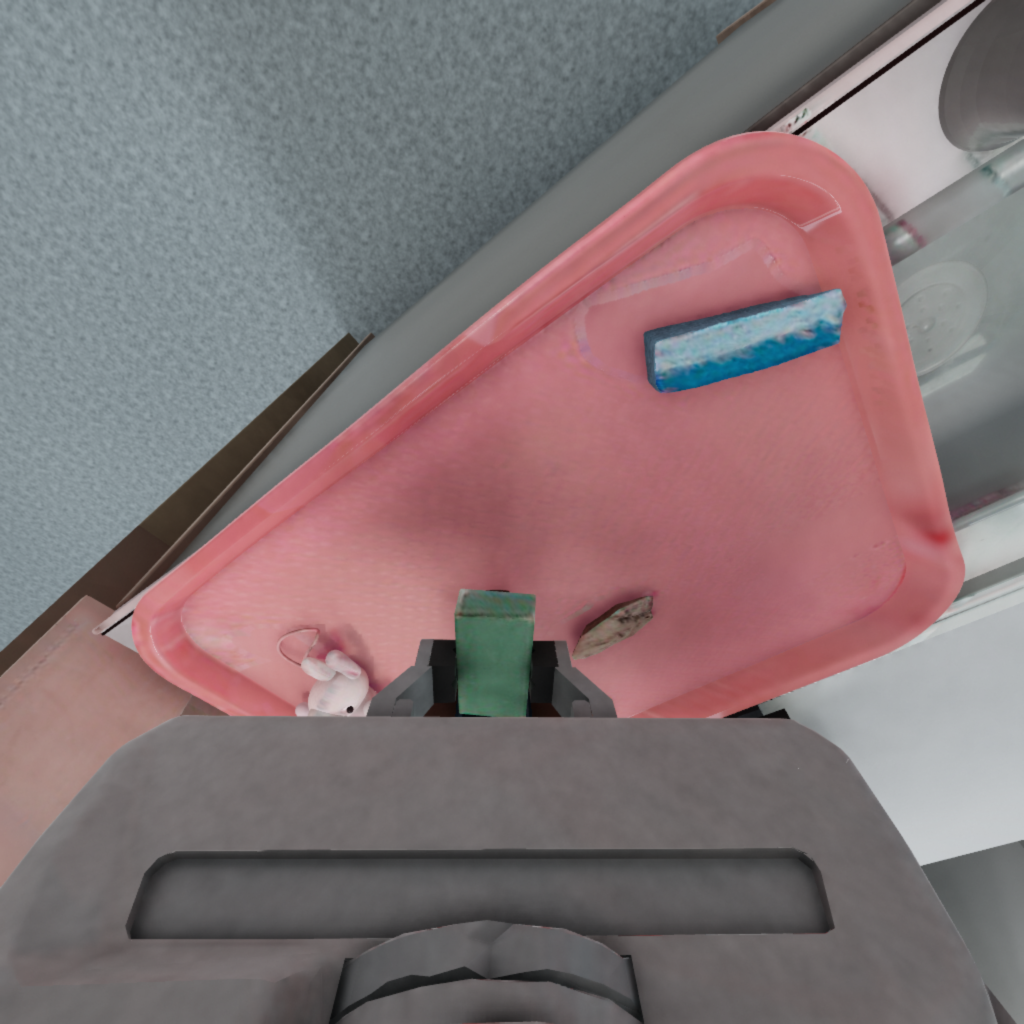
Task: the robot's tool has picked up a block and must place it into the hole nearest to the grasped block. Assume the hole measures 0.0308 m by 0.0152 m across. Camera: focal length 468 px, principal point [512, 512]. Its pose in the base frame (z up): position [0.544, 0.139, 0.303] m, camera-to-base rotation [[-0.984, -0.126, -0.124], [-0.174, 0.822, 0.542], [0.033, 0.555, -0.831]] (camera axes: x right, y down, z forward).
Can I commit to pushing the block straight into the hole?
Not yet. Turn the block 5 degrees counterclockwise, as seen from its rear end. Then push it straight in.
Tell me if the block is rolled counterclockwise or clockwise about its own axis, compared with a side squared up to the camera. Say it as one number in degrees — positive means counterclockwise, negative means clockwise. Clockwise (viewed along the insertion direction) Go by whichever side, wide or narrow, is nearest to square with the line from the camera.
-5
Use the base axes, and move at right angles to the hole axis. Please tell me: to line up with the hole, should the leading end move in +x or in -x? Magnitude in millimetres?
0.1 mm -x
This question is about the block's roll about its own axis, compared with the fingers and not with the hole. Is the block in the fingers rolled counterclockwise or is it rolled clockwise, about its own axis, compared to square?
clockwise
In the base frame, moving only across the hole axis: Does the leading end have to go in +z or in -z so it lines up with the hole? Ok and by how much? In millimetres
0.1 mm -z
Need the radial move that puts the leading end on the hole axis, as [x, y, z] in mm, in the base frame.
[-0.1, 0.0, -0.1]
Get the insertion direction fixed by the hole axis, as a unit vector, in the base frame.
[-0.15, 0.99, 0.00]
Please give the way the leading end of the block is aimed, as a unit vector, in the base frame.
[-0.14, 0.99, -0.02]
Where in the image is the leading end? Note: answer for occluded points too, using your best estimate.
[493, 703]
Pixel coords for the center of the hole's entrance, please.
[493, 707]
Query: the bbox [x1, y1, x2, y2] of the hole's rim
[457, 692, 529, 723]
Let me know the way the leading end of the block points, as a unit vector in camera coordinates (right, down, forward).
[-0.04, 0.82, 0.57]
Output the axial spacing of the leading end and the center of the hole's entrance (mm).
3.0
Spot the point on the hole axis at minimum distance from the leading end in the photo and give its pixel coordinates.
[493, 703]
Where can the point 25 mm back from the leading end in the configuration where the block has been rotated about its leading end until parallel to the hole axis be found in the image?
[493, 666]
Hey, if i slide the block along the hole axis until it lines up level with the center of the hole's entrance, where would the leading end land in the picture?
[493, 707]
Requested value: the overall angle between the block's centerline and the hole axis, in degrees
1
